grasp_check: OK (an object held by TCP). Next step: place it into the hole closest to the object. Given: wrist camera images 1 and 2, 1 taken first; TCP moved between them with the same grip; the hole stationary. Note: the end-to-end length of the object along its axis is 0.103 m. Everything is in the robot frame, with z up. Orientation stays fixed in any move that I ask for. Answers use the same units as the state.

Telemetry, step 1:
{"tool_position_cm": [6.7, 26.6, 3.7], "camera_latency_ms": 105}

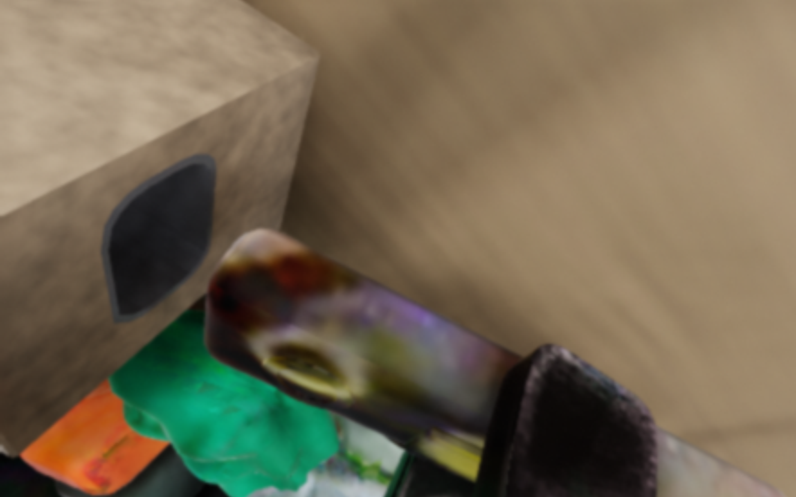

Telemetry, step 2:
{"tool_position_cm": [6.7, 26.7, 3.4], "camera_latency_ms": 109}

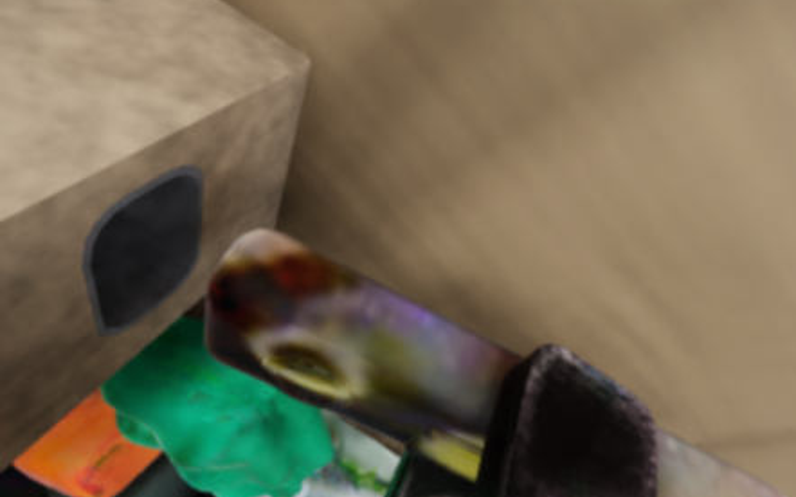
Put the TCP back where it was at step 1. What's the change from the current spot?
[0.0, -0.1, 0.3]
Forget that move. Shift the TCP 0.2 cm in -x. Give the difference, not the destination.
[-0.2, 0.0, 0.0]
